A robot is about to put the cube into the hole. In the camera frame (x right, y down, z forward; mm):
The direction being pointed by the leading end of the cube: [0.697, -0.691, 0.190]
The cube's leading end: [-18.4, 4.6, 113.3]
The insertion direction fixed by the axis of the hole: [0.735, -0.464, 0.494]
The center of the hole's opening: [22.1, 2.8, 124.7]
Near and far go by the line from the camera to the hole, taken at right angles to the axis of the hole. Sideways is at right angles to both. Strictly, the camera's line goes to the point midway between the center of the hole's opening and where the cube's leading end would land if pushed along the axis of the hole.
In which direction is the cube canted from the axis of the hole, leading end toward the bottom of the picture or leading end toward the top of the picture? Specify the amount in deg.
up, 12 degrees

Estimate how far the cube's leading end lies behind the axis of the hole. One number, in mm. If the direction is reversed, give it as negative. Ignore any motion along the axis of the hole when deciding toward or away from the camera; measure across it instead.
7

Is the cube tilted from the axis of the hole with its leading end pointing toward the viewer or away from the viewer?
toward

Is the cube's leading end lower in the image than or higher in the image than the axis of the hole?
higher
